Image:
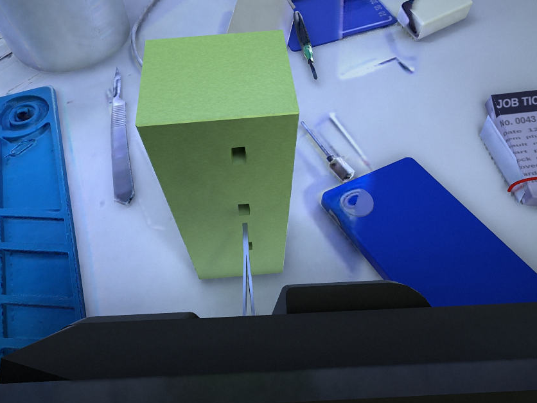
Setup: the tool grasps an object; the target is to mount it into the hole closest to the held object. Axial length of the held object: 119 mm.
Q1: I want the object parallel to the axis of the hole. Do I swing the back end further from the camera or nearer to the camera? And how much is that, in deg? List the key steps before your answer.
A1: If it were straight, the object would be seen about 63° from end-on
It's seen about 55° from end-on
Its back end leans 63 - 55 = 8° nearer to the camera, so its leading end points further from the camera
Answer: further, 8 degrees
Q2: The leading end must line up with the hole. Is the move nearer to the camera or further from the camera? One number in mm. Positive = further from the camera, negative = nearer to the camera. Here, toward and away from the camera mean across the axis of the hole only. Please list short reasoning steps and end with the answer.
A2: Leading end at x=244, y=224, hole at x=243, y=209
Gap along the axis ≈ 8.0 mm
Pushed straight in, it lands at x=243, y=207
Its miss has a component of 2.1 px nearer to the camera
Scale that way ≈ 1.17 px/mm
Offset = 2.1 / 1.17 = 1.8 mm
Answer: 1.8
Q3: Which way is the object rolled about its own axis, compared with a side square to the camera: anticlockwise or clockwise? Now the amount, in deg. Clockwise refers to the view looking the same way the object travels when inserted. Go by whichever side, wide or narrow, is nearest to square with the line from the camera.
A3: anticlockwise, 1 degree
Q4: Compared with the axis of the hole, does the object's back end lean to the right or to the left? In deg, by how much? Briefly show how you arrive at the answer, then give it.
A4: Leading end at x=244, y=224
30 mm back along its center line: x=248, y=294
If it were straight, that would be at x=250, y=298
The difference has a component of 1.9 px to the left
At about 2.76 px/mm, that's 1.9 / 2.76 = 0.7 mm
Its back end leans asin(0.7 / 30) = 1° that way, so its leading end points to the right
Answer: left, 1 degree
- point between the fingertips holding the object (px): x=252, y=378
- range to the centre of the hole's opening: 16.5 cm
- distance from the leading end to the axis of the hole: 1.8 mm
